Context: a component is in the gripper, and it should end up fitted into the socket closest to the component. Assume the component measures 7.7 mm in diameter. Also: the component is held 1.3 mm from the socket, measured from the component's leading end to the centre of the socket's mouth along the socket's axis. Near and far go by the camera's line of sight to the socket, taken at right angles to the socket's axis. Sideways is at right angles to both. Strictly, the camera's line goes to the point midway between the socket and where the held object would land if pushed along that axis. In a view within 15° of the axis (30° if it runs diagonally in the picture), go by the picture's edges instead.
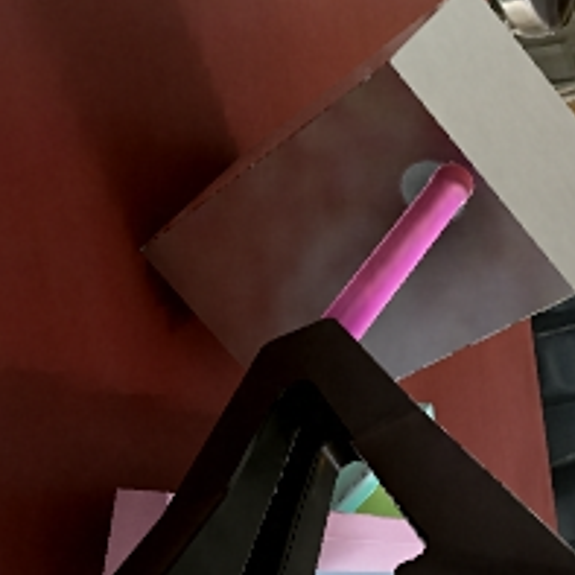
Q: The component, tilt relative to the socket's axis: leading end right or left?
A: Right
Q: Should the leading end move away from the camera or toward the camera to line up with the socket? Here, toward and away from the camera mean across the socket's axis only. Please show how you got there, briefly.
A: Leading end at [459, 175], socket at [433, 191]
Gap along the axis ≈ 1.3 mm
Pushed straight in, it lands at [461, 171]
Its miss has a component of 32.4 px toward the camera
Scale that way ≈ 4.35 px/mm
Offset = 32.4 / 4.35 = 7.4 mm
Answer: Away
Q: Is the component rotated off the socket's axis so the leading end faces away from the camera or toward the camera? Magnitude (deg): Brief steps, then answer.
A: If it were straight, the component would be seen about 34° from end-on
It's seen about 56° from end-on
Its rear end leans 56 - 34 = 22° away from the camera, so its leading end points toward the camera
Answer: Toward, 22°
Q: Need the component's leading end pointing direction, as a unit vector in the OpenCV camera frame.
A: [0.55, -0.65, 0.52]
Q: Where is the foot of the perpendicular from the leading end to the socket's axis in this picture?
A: [430, 195]
